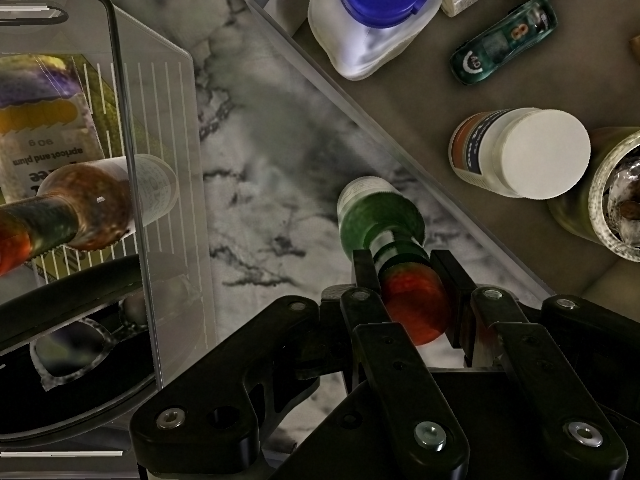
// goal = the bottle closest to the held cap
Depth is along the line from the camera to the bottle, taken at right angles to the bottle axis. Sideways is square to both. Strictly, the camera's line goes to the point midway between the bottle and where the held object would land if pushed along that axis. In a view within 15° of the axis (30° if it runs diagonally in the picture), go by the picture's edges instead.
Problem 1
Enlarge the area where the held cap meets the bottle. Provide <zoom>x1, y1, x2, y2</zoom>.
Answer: <zoom>350, 220, 460, 330</zoom>
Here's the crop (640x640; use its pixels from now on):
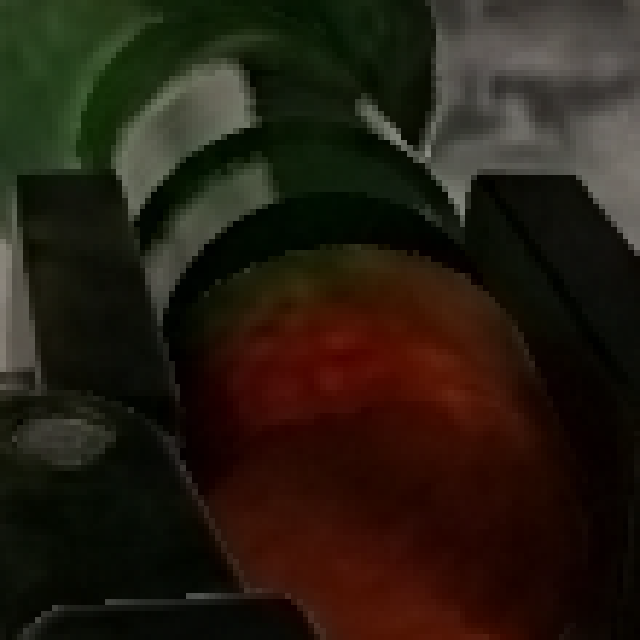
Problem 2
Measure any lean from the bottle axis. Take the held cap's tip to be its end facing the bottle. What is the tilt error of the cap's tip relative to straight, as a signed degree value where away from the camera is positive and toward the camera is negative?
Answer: -14°
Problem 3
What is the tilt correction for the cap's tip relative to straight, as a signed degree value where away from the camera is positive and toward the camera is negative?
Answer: +14°
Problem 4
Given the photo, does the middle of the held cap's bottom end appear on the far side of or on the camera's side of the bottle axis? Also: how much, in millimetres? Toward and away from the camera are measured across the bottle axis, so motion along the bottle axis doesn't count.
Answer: 0.1 mm to the far side
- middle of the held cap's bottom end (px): (328, 419)
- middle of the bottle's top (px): (327, 357)
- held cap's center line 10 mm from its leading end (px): (359, 518)
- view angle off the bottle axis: 22°
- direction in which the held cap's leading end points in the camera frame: [-0.01, -0.48, 0.88]
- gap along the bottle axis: 9.4 mm
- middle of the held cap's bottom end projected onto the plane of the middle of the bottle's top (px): (304, 369)
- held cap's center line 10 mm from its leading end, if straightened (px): (357, 480)
